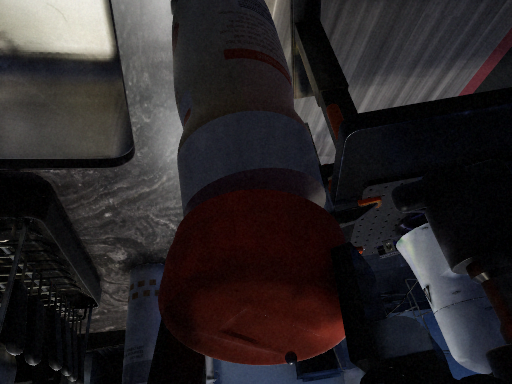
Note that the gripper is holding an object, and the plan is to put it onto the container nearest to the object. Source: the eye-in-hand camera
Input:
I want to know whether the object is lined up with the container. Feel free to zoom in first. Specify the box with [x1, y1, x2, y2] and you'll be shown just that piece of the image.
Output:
[130, 104, 410, 384]
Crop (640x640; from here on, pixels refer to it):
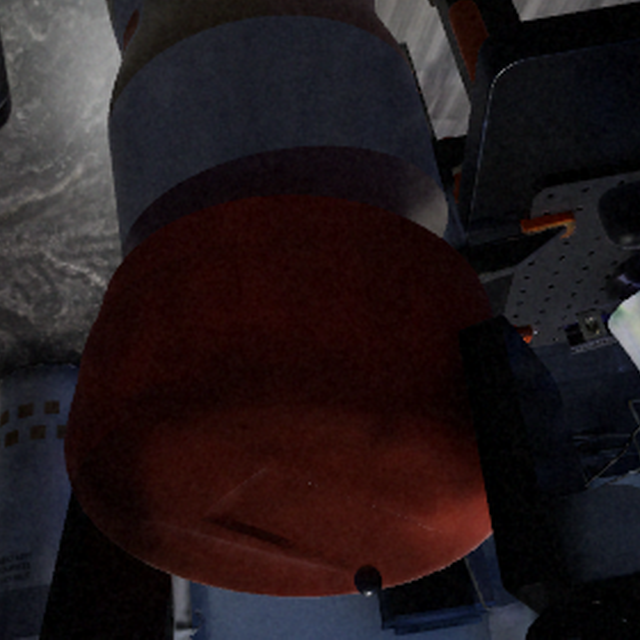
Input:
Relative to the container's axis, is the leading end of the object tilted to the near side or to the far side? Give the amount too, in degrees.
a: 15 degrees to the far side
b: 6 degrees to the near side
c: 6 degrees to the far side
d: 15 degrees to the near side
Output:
a
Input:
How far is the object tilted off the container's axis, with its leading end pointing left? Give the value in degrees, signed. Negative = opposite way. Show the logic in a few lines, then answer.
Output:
Leading end at (295,339)
30 mm back along its center line: (292,489)
If it were straight, that would be at (322,505)
The difference has a component of 26.5 px left
At about 6.21 px/mm, that's 26.5 / 6.21 = 4.3 mm
Its tail end leans asin(4.3 / 30) = 8° that way, so its leading end points right
Answer: -8
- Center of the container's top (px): (288,251)
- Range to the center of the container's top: 15.5 cm
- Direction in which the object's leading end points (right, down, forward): [0.02, -0.66, 0.75]
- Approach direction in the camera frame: [-0.14, -0.81, 0.56]
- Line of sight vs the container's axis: 59 degrees
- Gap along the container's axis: 19.1 mm
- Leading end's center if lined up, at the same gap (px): (302,338)
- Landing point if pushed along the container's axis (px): (281,251)
